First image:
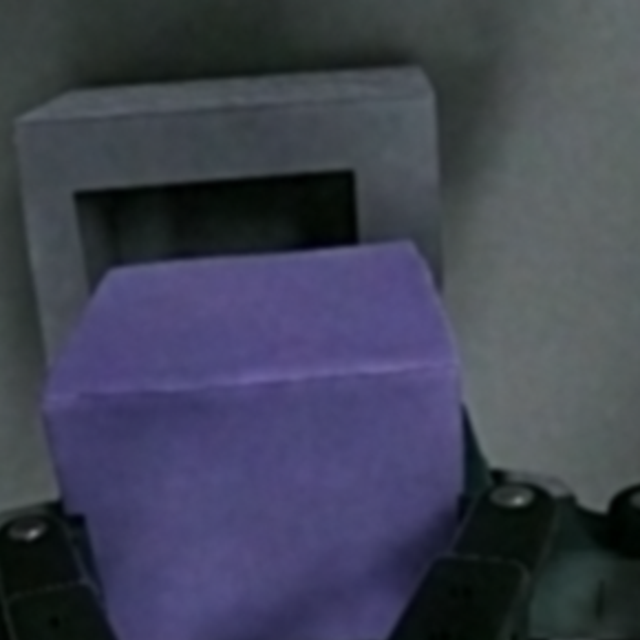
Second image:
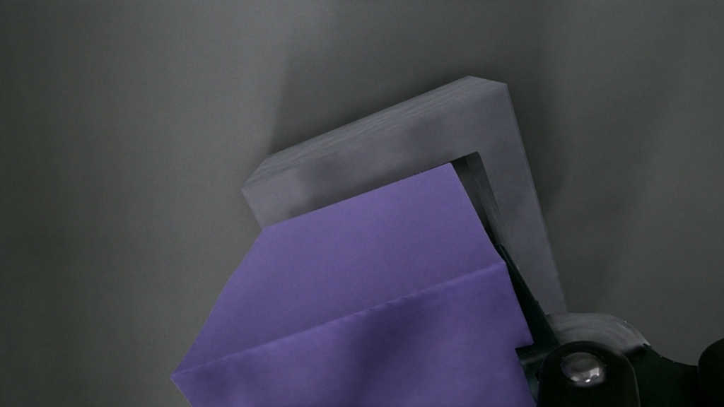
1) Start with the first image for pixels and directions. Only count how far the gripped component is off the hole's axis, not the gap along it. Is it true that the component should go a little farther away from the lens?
No

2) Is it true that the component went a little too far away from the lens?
Yes

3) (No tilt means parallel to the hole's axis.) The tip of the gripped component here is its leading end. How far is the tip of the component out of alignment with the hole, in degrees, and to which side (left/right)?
5 degrees, left

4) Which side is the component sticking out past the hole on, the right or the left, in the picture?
right

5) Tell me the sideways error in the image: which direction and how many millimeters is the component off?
Right, 13.7 mm

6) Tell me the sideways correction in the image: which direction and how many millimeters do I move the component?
Left, 13.7 mm
